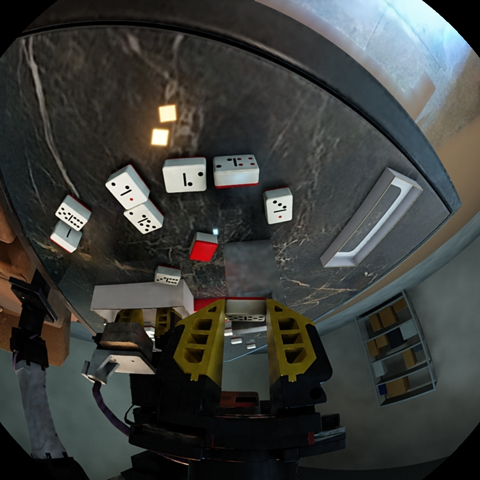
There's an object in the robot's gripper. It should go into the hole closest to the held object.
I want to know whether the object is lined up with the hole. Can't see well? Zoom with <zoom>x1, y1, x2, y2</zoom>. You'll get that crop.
<zoom>190, 260, 320, 390</zoom>
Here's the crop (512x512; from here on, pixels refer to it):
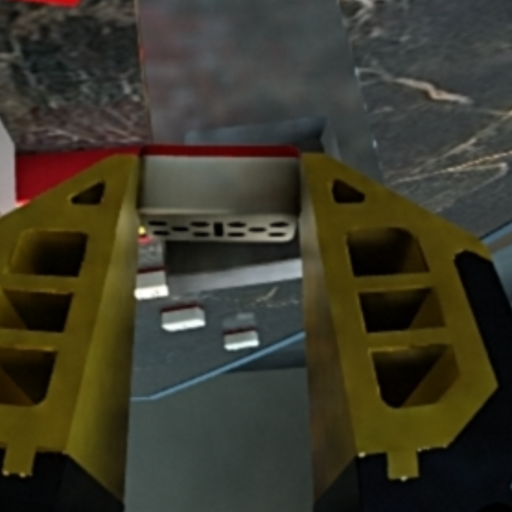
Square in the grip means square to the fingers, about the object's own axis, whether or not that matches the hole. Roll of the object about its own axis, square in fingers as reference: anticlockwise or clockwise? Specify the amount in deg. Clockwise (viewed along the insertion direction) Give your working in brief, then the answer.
Across its leading end, its midline runs from (148, 208) to (292, 210)
Square in the fingers, that would run from (148, 209) to (292, 209)
So it's rolled about 1° clockwise
Final answer: Clockwise, 1°
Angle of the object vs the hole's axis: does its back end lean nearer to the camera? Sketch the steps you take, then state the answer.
Leading end at (220, 210)
20 mm back along its center line: (218, 181)
If it were straight, that would be at (226, 174)
The difference has a component of 8.6 px nearer to the camera
At about 5.22 px/mm, that's 8.6 / 5.22 = 1.6 mm
Its back end leans asin(1.6 / 20) = 5° that way, so its leading end points further from the camera
Final answer: Yes
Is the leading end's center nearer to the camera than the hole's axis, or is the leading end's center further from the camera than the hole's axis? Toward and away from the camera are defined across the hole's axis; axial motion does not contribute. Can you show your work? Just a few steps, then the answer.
Leading end at (220, 210), hole at (264, 160)
Gap along the axis ≈ 10.3 mm
Pushed straight in, it lands at (217, 225)
Its miss has a component of 74.0 px nearer to the camera
Scale that way ≈ 4.32 px/mm
Offset = 74.0 / 4.32 = 17.1 mm
Final answer: Nearer
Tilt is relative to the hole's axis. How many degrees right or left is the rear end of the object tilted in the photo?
3° left.
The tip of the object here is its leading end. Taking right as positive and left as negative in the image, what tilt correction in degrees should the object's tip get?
-3°
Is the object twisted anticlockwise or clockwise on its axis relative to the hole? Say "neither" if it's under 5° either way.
Clockwise
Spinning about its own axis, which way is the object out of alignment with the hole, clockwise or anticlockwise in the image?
It's out clockwise.
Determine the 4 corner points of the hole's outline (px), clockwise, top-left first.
(183, 132), (330, 114), (346, 187), (193, 207)
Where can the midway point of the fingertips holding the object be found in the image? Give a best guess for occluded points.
(218, 168)
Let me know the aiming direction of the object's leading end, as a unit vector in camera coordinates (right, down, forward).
[0.04, 0.58, 0.82]
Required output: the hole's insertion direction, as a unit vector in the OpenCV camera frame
[-0.03, 0.63, 0.78]
